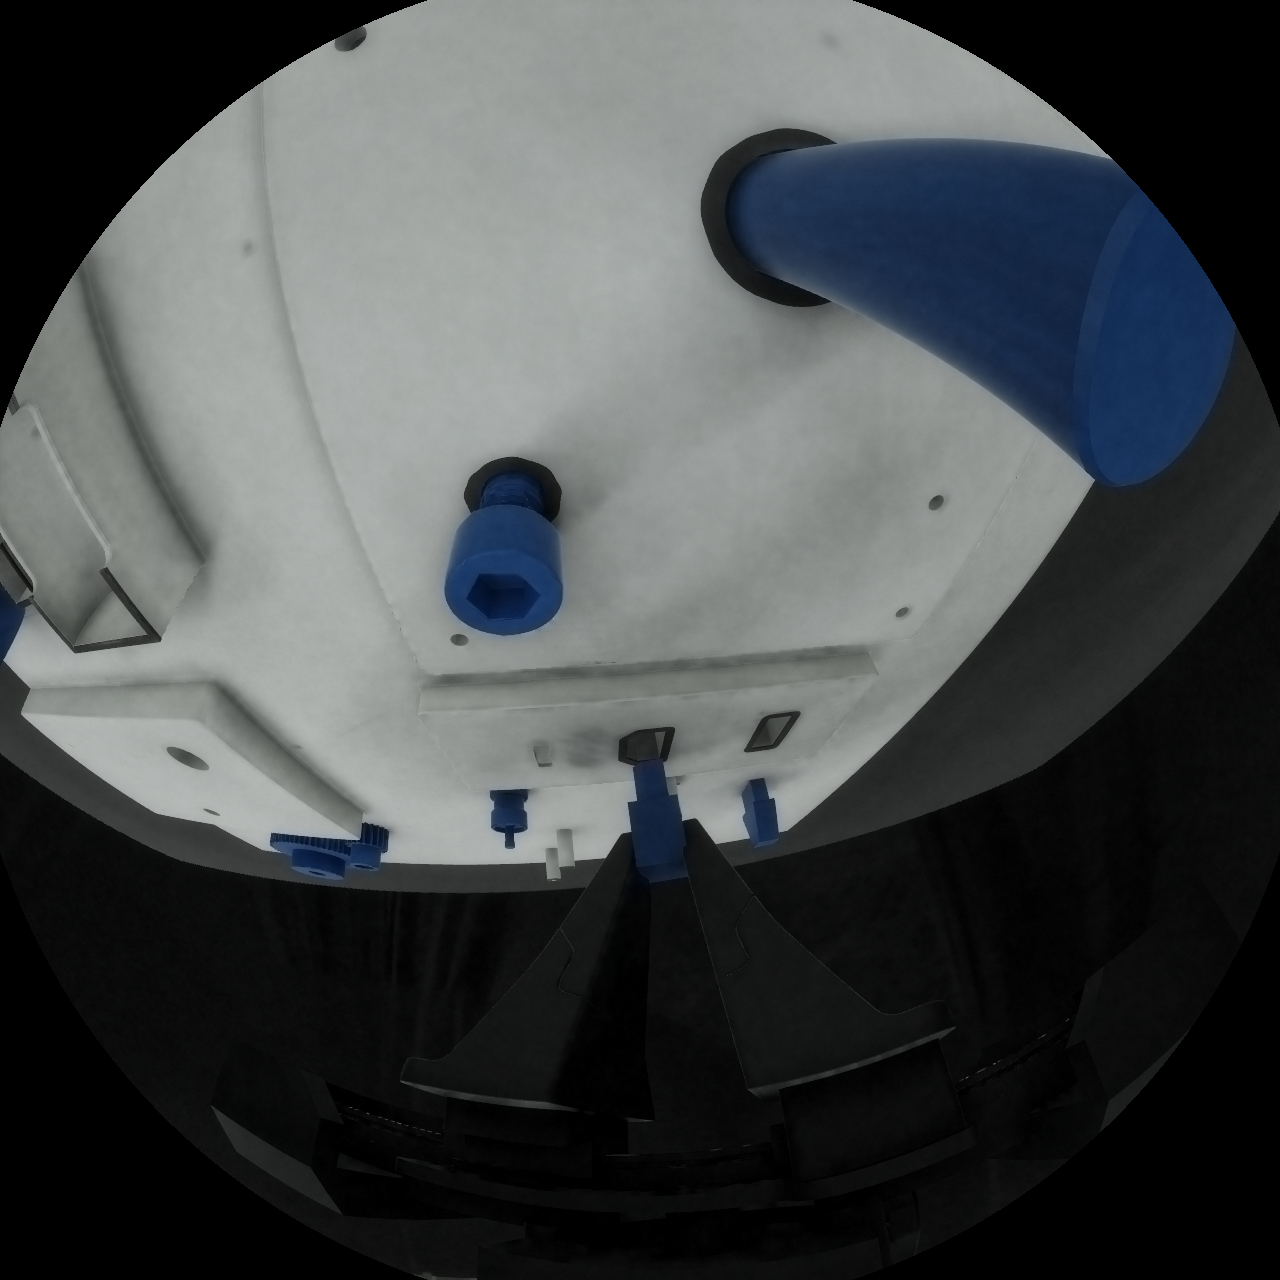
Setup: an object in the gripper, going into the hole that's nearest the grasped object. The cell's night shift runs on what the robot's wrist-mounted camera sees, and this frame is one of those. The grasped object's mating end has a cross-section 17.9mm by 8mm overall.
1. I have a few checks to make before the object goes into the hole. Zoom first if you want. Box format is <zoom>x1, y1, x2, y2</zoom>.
<zoom>520, 680, 720, 880</zoom>
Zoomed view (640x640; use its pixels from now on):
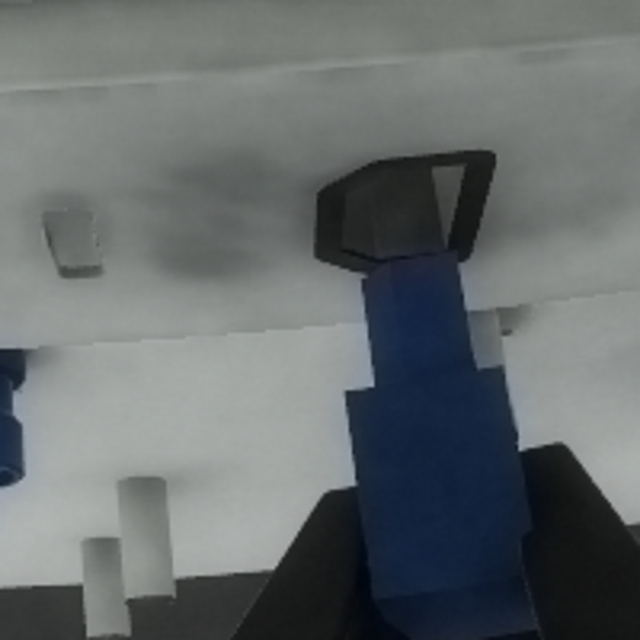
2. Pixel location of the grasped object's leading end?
(416, 302)
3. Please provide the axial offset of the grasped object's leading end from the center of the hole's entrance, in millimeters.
7.1 mm
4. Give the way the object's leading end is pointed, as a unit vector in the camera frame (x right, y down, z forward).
[-0.13, -0.75, 0.65]
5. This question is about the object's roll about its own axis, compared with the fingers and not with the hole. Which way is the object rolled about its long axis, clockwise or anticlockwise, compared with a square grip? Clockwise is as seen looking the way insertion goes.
Clockwise
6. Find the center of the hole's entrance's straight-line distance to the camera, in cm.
12.7 cm
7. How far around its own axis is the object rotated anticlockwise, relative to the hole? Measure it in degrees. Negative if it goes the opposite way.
8
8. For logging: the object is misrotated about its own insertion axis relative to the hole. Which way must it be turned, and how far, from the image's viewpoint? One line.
clockwise 8 degrees
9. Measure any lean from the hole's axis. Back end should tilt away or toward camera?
away
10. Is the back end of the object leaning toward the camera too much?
Yes
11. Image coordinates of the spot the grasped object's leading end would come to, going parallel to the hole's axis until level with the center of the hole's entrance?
(405, 226)
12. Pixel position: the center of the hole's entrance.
(400, 219)
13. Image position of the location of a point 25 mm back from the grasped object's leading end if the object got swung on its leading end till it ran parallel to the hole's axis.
(462, 591)
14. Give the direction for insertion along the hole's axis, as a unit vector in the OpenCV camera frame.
[-0.13, -0.78, 0.61]
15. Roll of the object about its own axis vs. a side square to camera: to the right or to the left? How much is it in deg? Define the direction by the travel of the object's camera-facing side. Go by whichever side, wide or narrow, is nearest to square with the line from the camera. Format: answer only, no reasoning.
Left, 2 degrees
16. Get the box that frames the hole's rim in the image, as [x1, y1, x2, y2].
[342, 165, 464, 262]
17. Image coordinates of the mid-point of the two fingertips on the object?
(468, 487)
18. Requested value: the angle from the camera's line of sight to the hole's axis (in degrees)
66 degrees
